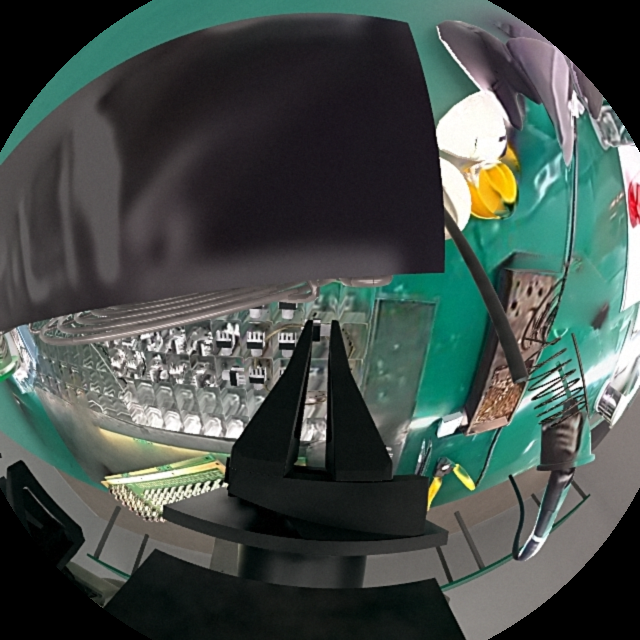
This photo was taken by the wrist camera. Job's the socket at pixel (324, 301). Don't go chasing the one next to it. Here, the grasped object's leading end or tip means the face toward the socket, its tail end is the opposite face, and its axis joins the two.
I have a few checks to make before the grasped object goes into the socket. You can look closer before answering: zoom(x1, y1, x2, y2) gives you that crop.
zoom(250, 230, 370, 350)
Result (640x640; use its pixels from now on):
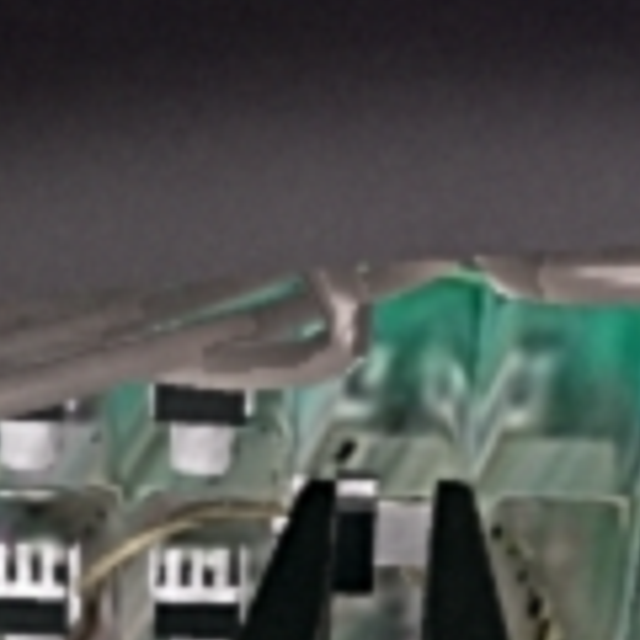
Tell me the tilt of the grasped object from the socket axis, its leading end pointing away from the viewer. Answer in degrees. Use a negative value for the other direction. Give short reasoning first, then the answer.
Leading end at [355, 512]
10 mm back along its center line: [351, 555]
If it were straight, that would be at [360, 547]
The difference has a component of 6.1 px away from the viewer
At about 9.27 px/mm, that's 6.1 / 9.27 = 0.7 mm
Its tail end leans asin(0.7 / 10) = 4° that way, so its leading end points toward the viewer
=> -4
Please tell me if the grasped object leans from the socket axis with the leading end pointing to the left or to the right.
Right
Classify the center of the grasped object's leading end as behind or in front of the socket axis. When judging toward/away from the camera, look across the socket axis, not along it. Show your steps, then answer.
Leading end at [355, 512], socket at [396, 381]
Gap along the axis ≈ 3.9 mm
Pushed straight in, it lands at [353, 500]
Its miss has a component of 106.8 px away from the viewer
Scale that way ≈ 8.81 px/mm
Offset = 106.8 / 8.81 = 12.1 mm
=> Behind
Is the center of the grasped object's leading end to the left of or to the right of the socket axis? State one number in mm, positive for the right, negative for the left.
-7.3
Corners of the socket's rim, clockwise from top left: [318, 269], [490, 280], [470, 488], [304, 480]
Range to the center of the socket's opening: 14.2 cm
